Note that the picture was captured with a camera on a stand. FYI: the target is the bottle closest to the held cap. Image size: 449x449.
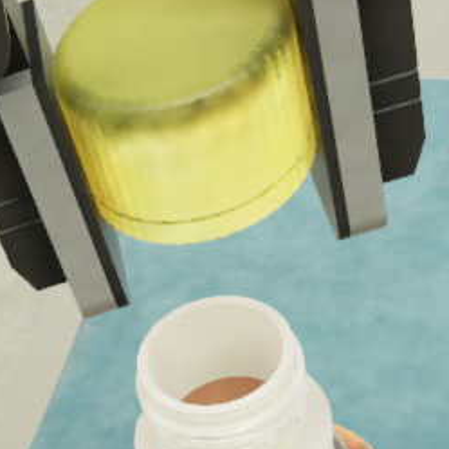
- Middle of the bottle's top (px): [214, 352]
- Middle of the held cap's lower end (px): [202, 165]
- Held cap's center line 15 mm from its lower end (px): [177, 73]
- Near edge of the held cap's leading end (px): [219, 241]
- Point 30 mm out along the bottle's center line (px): [182, 204]
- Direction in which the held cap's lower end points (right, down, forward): [0.27, 0.56, 0.78]
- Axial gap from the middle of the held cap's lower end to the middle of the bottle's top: 35.2 mm
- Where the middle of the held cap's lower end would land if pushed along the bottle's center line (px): [237, 344]
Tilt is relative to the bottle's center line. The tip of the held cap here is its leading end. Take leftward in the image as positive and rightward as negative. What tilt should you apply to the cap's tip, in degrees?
3°
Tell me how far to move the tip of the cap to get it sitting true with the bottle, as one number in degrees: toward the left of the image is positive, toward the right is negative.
3°
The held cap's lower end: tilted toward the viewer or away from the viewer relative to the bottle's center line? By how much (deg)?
0 degrees
